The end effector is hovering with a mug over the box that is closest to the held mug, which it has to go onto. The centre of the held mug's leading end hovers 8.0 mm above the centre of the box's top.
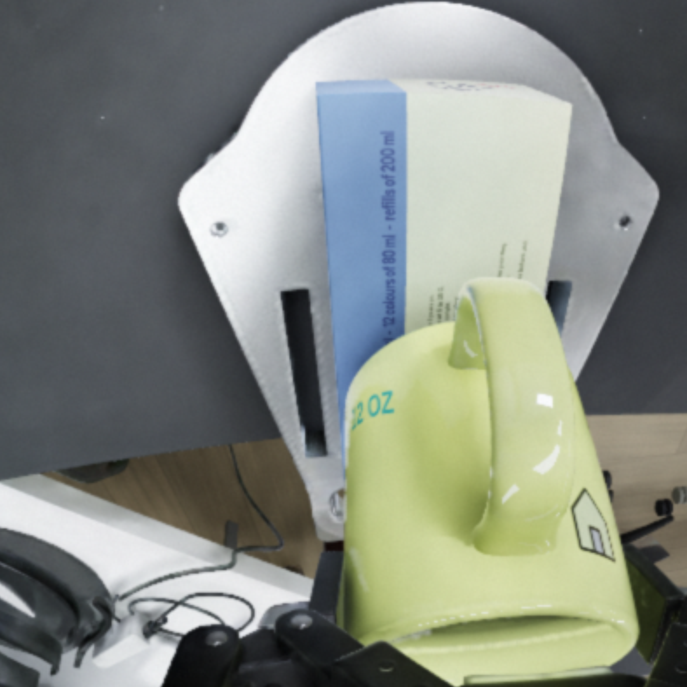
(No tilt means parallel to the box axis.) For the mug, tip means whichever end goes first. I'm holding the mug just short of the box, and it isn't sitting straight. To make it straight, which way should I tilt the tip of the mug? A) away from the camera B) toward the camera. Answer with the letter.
A
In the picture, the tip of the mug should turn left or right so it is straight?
left
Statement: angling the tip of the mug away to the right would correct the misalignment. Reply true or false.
false
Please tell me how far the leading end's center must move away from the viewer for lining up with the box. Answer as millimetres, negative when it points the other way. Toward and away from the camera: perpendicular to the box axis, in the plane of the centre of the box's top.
-11
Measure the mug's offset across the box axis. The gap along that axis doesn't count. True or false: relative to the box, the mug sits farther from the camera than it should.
True
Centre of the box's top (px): [435, 379]
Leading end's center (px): [461, 410]
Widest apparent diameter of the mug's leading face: 230 px
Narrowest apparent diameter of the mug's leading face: 159 px
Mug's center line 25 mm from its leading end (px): [469, 464]
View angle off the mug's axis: 47.3°
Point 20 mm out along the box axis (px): [446, 414]
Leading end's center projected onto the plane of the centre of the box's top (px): [457, 397]
